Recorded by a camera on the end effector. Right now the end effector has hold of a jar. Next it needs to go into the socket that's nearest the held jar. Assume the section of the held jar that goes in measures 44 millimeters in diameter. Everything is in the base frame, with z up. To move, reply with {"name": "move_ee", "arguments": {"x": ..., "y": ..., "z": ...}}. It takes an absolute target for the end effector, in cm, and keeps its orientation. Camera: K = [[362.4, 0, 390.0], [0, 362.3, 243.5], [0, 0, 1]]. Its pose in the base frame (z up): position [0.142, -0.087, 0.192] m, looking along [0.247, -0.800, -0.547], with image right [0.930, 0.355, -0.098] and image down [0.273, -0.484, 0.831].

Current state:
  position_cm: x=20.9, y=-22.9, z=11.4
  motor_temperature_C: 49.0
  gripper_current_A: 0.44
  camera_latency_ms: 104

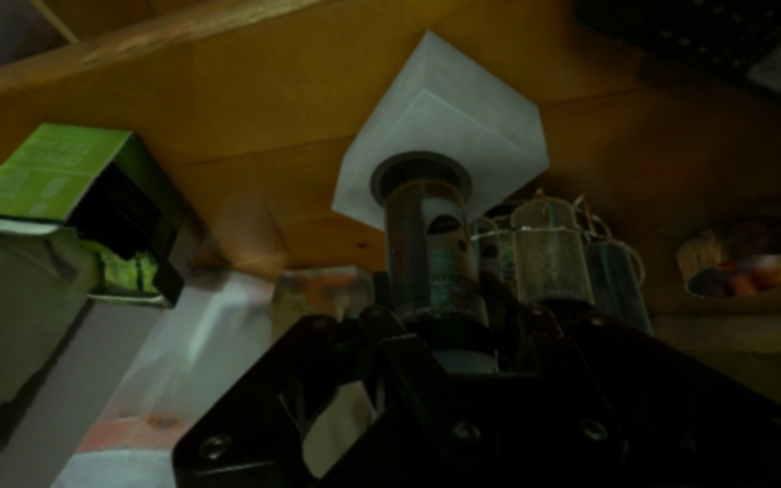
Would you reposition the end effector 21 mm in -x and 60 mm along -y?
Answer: {"name": "move_ee", "arguments": {"x": 18.8, "y": -28.9, "z": 11.4}}

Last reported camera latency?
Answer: 104 ms
